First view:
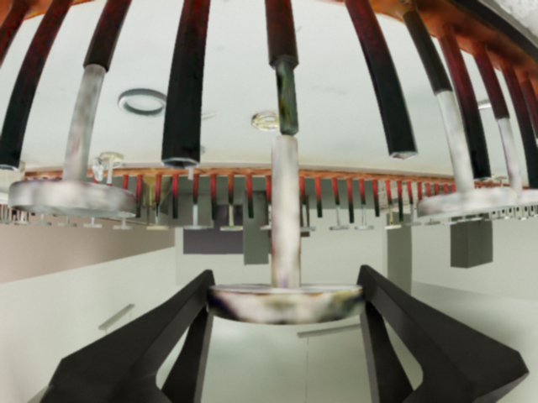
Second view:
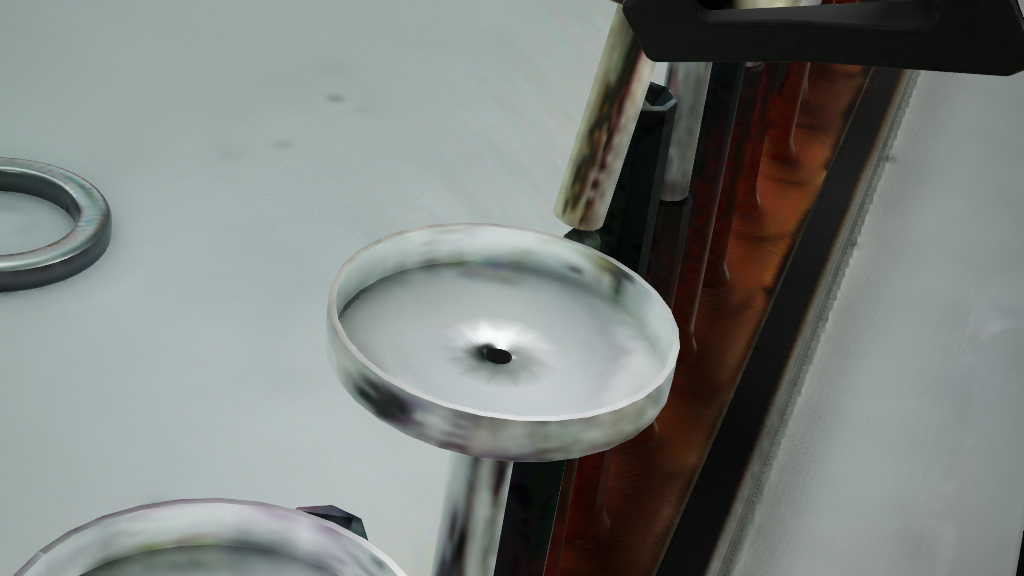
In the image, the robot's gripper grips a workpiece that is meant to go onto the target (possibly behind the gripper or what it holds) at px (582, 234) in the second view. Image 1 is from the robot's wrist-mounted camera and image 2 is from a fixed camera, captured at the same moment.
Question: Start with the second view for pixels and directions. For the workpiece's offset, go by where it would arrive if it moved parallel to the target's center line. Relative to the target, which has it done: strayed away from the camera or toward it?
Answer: away
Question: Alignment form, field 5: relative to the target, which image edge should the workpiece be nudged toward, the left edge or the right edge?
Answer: Right edge
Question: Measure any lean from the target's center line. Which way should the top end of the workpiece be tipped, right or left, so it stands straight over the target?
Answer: It should be tipped left.
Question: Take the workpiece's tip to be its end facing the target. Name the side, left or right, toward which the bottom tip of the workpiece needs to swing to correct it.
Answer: right
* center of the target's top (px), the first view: (289, 133)
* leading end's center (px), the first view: (284, 141)
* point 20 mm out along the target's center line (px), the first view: (290, 174)
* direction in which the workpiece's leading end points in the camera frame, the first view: [0.00, -0.97, 0.26]
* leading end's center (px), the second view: (578, 216)
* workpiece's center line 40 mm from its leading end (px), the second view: (625, 68)
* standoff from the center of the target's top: 3 mm
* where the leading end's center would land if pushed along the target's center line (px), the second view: (576, 228)
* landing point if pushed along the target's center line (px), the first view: (284, 134)
